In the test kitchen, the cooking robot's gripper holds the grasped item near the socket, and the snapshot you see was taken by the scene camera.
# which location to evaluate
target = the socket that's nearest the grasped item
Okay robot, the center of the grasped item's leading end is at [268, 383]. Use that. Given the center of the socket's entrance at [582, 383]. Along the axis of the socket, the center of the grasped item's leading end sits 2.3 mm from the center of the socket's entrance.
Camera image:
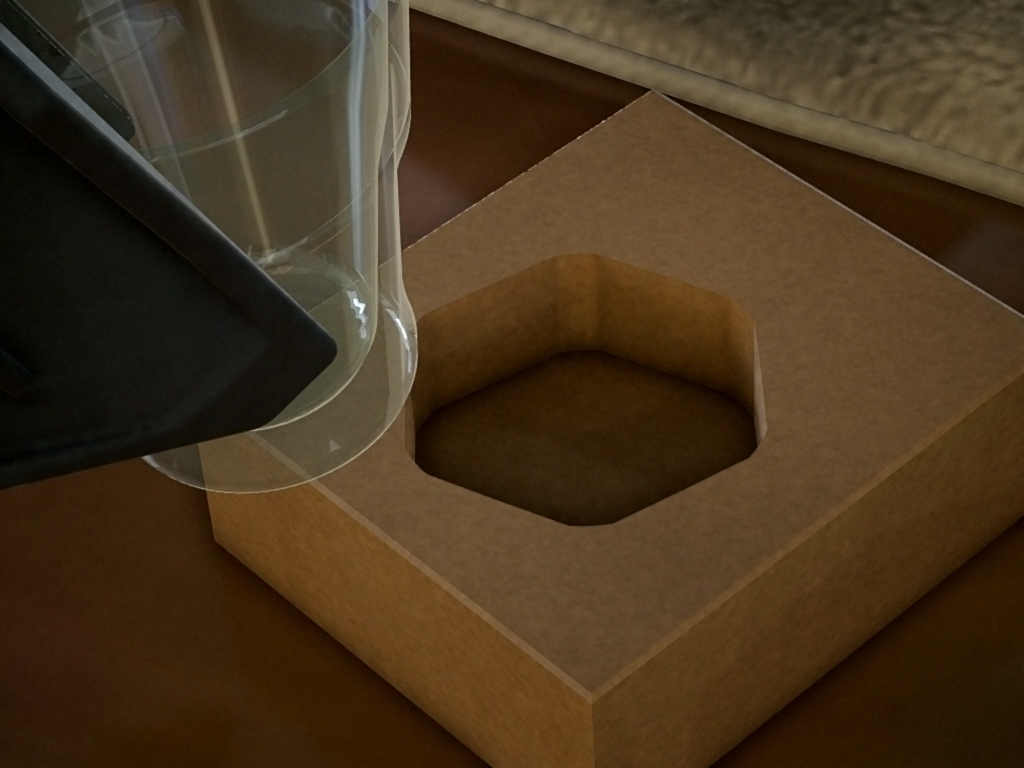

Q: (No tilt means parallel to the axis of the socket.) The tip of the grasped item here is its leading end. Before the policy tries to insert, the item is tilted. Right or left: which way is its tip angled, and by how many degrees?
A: Right, 6 degrees
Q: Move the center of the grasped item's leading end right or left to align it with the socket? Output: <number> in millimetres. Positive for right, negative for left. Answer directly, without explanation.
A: 36.8
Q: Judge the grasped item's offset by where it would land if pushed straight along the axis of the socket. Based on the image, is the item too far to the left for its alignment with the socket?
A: Yes
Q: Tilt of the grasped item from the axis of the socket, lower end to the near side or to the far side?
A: Far side
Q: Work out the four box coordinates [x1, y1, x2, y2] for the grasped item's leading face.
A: [120, 274, 418, 499]
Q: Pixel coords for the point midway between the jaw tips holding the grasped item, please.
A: [196, 274]
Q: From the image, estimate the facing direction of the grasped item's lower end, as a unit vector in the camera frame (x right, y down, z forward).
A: [0.14, 0.67, 0.73]
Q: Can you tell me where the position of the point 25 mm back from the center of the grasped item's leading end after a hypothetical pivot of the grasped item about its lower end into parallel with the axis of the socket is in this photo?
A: [245, 223]
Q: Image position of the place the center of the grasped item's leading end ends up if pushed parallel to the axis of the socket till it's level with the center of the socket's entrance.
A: [270, 397]
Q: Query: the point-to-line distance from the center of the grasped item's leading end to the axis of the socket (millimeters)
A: 36.9
